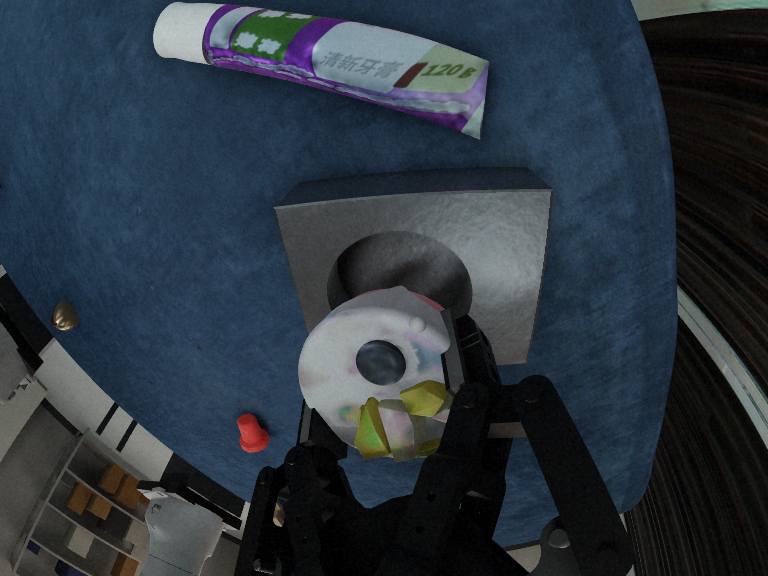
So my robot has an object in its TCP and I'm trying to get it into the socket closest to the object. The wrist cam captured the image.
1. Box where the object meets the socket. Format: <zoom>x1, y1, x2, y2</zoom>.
<zoom>230, 120, 590, 480</zoom>
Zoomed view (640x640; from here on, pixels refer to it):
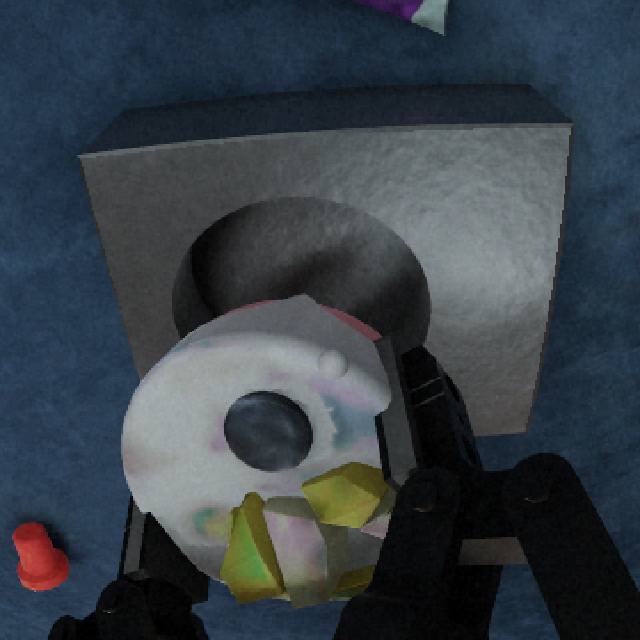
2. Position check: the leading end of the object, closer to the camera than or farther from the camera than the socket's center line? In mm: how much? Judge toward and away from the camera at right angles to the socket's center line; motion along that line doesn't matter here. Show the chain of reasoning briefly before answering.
Leading end at (295,423), socket at (300,317)
Gap along the axis ≈ 25.6 mm
Pushed straight in, it lands at (300,360)
Its miss has a component of 43.3 px farther from the camera
Scale that way ≈ 2.84 px/mm
Offset = 43.3 / 2.84 = 15.2 mm
Final answer: 15.2 mm farther
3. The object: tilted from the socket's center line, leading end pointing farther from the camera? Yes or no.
Yes
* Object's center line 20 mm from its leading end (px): (276,465)
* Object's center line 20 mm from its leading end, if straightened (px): (290,483)
